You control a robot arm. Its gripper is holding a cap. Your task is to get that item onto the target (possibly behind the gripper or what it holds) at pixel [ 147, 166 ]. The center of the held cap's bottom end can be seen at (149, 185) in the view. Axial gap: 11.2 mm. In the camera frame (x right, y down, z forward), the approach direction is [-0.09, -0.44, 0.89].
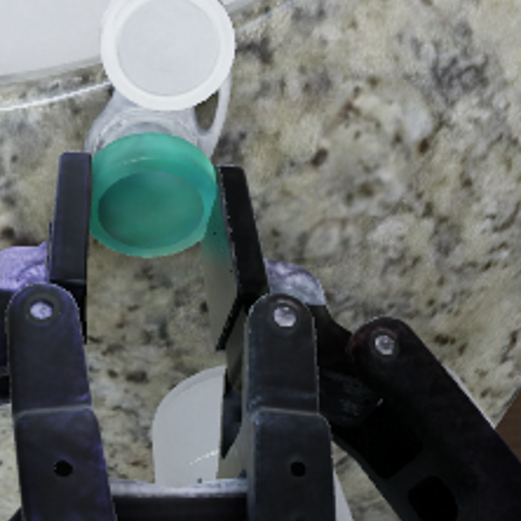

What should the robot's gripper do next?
Swing the cap's tail end 16.1° closer to the camera, pivoting on its leading end. Then slide it straight on.
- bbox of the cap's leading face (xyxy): [82, 131, 215, 231]
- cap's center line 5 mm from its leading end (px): (150, 199)
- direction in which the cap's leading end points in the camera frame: [-0.08, -0.68, 0.73]
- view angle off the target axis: 23.3°
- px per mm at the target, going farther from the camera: 3.7
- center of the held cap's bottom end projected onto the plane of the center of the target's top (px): (147, 165)
